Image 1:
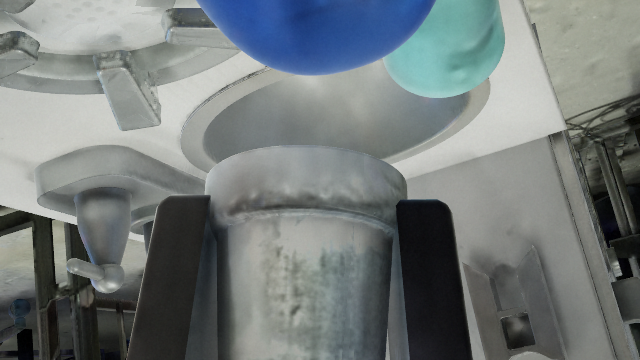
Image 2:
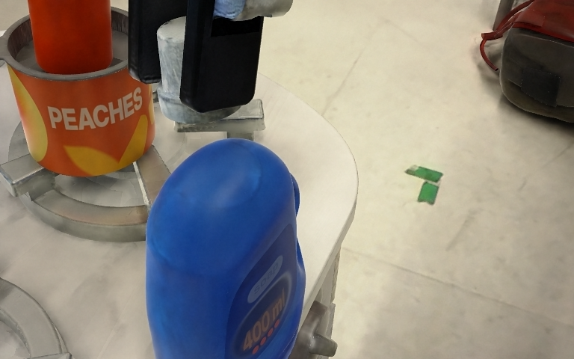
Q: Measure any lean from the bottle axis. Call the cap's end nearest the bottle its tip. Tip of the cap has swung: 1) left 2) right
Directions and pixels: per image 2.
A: 2
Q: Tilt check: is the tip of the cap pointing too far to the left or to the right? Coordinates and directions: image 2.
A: right
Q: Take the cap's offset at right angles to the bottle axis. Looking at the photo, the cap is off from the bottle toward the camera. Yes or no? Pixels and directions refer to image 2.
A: No
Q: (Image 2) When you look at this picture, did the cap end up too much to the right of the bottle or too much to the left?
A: left
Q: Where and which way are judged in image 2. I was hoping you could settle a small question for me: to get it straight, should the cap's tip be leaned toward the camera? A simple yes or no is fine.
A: No
